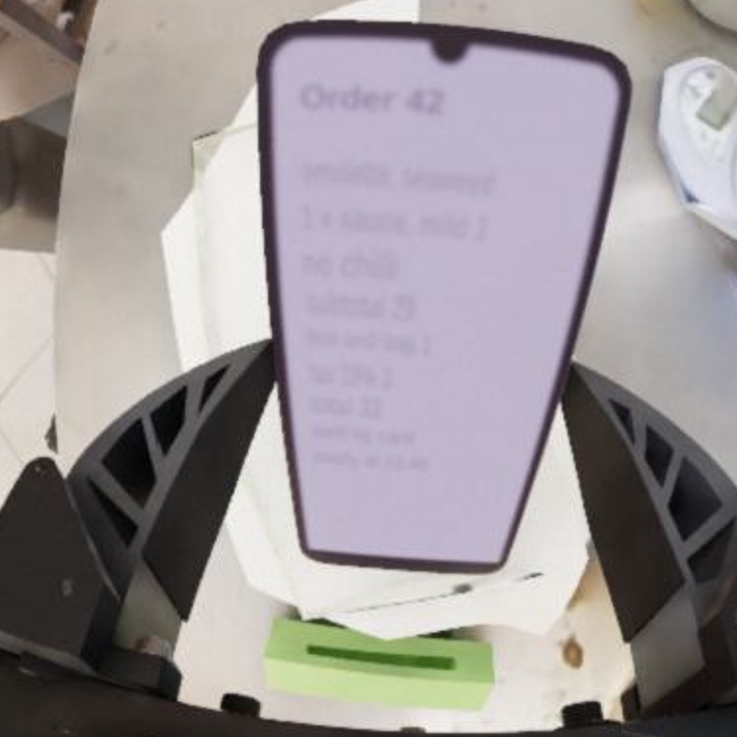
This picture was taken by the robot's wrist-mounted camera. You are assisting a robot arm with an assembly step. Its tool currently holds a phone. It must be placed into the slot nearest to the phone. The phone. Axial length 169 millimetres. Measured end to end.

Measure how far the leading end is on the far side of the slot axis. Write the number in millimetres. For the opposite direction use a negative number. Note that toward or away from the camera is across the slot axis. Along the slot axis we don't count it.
-13

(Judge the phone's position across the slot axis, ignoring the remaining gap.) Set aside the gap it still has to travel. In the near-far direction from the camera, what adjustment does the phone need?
Move it farther from the camera.

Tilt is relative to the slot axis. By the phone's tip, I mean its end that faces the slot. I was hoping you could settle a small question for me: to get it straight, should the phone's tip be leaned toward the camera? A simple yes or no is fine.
Yes

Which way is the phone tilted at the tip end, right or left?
Right

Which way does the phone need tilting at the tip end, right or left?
Left
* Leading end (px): [401, 565]
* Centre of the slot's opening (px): [382, 657]
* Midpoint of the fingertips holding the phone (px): [418, 382]
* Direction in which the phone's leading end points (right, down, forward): [-0.06, 0.79, 0.61]
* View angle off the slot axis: 31.9°
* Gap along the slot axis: 88 mm
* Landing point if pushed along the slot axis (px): [379, 679]
